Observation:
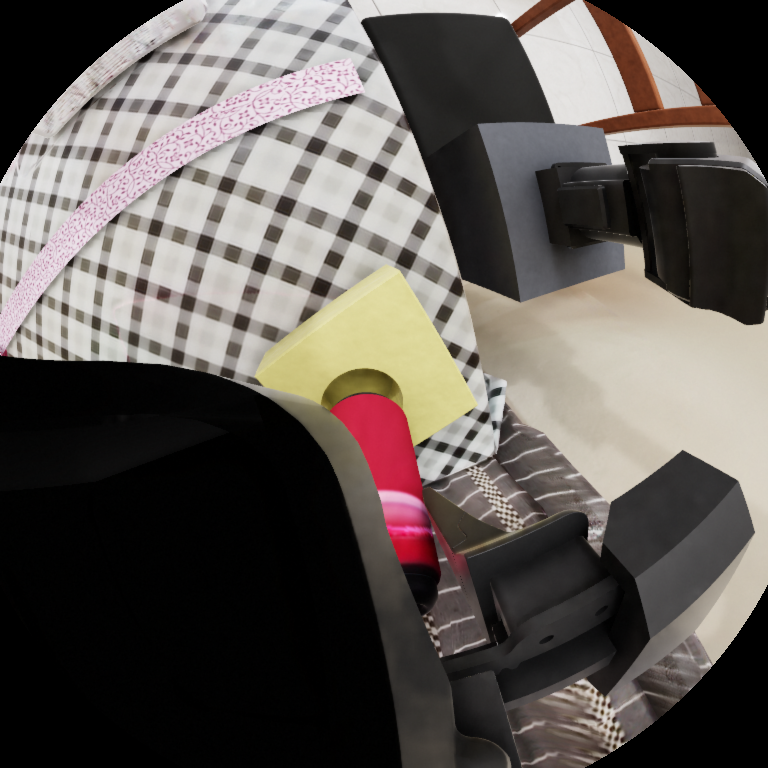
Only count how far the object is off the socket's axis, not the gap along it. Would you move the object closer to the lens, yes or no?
Yes

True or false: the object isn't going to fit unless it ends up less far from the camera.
True

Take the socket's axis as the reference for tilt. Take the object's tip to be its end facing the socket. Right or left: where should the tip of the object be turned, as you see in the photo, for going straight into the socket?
left

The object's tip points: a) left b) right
b
